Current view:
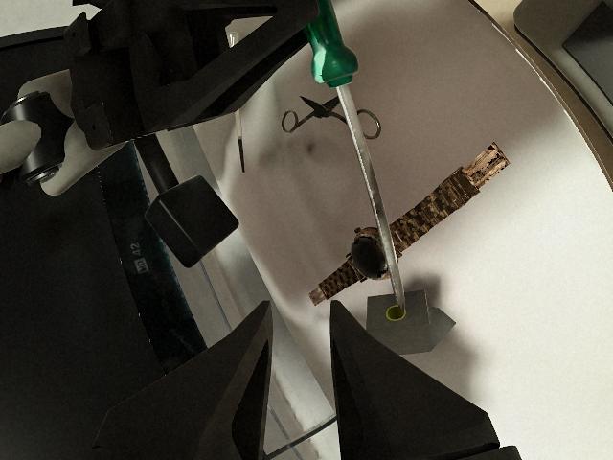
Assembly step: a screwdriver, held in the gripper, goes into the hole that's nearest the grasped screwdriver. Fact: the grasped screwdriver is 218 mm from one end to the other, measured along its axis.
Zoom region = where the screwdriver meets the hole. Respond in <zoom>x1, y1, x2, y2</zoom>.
<zoom>330, 260, 430, 360</zoom>
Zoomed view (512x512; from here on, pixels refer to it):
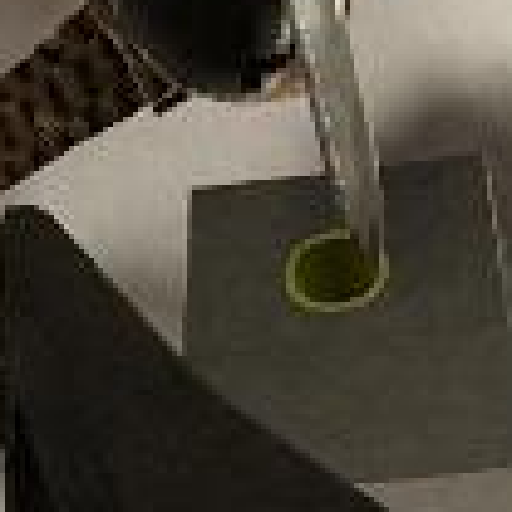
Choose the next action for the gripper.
Swing the screwdriver's back end 3 deg to the right and 10 deg nearer to the camera, pivoting on its leading end. Move the screwdriver 4.0 mm to the left. Then guide it straight in.
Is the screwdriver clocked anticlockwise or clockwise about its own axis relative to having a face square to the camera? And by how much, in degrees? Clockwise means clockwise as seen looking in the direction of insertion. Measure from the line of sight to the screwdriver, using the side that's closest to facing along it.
Unclear from this view: probably between 20 deg clockwise and 11 deg anticlockwise. I'd look again from closer, or from another side.
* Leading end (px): (374, 268)
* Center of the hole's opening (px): (336, 270)
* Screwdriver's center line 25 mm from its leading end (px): (331, 81)
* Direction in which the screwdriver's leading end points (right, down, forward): [0.32, 0.88, 0.35]
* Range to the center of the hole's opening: 17.6 cm
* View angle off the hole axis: 40 deg
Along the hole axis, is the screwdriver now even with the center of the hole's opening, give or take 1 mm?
Yes
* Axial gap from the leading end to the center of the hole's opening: 0.7 mm
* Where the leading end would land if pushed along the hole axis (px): (374, 272)
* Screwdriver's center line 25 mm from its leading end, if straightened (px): (350, 104)
